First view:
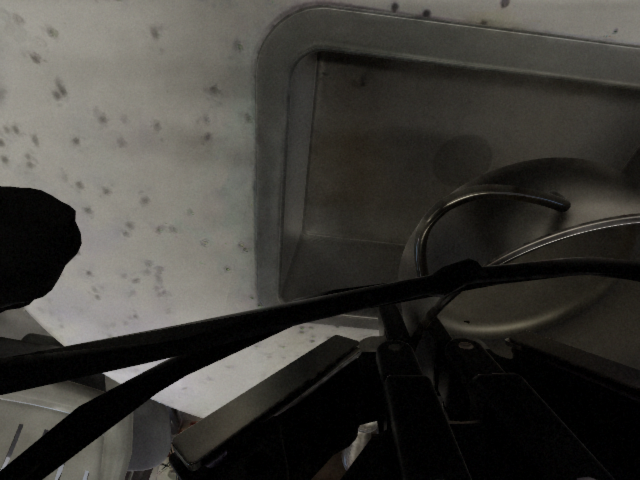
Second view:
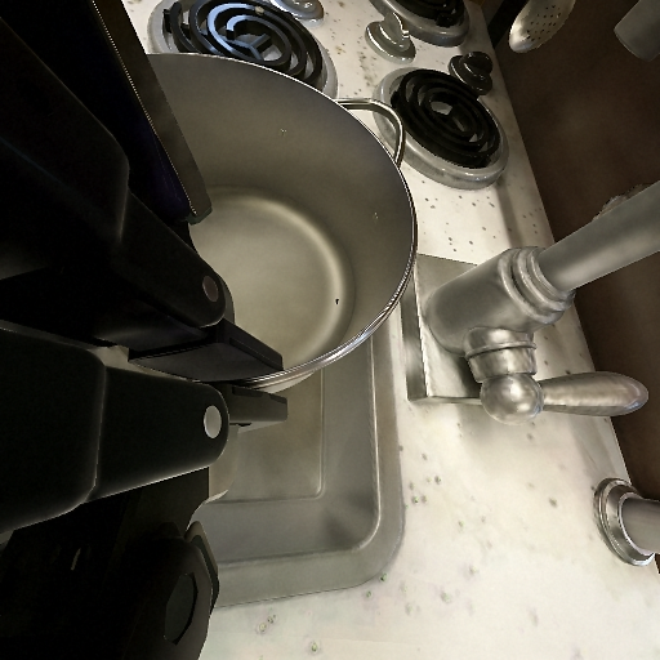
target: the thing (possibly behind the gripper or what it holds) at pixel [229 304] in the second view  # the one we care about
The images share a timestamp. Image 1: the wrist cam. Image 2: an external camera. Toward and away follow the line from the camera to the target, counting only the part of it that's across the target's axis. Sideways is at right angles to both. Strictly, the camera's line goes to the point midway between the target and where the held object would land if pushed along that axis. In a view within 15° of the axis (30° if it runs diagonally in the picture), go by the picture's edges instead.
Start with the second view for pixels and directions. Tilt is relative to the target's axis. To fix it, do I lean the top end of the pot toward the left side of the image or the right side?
Right side
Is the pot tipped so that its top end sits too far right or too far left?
left
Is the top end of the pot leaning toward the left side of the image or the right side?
Left side
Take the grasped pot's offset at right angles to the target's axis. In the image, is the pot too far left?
No
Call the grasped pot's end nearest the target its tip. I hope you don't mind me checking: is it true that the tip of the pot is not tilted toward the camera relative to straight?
No
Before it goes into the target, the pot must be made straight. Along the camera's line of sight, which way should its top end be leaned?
Toward the camera
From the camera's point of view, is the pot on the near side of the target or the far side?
The far side.
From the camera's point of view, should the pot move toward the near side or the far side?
Toward the near side.
